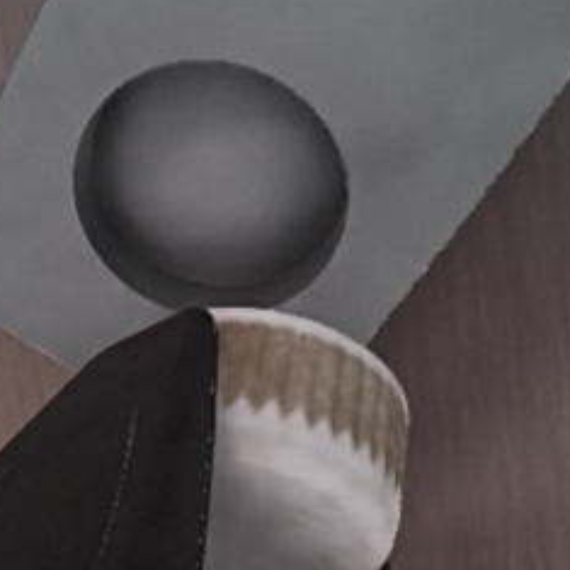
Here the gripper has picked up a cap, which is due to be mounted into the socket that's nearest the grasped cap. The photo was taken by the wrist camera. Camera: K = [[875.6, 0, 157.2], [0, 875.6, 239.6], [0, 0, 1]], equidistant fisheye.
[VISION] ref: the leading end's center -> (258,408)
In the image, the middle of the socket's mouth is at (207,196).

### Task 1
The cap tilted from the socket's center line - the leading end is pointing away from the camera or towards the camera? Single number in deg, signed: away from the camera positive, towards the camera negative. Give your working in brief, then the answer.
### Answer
Leading end at (258,408)
10 mm back along its center line: (241,492)
If it were straight, that would be at (245,473)
The difference has a component of 23.3 px away from the camera
At about 7.99 px/mm, that's 23.3 / 7.99 = 2.9 mm
Its rear end leans asin(2.9 / 10) = 17° that way, so its leading end points towards the camera
Answer: -17
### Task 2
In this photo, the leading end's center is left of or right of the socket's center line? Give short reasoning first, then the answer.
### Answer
Leading end at (258,408), socket at (207,196)
Gap along the axis ≈ 31.1 mm
Pushed straight in, it lands at (285,267)
Its miss has a component of 94.3 px right
Scale that way ≈ 7.72 px/mm
Offset = 94.3 / 7.72 = 12.2 mm
Answer: right
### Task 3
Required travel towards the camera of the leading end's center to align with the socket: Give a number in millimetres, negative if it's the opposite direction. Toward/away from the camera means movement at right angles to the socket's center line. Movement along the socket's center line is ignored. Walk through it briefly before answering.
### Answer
Leading end at (258,408), socket at (207,196)
Gap along the axis ≈ 31.1 mm
Pushed straight in, it lands at (285,267)
Its miss has a component of 46.7 px away from the camera
Scale that way ≈ 6.94 px/mm
Offset = 46.7 / 6.94 = 6.7 mm
Answer: 6.7
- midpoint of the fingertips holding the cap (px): (250,436)
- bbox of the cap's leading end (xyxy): [113, 305, 409, 488]
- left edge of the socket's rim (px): (74,159)
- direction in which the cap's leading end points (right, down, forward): [0.23, -0.67, 0.70]
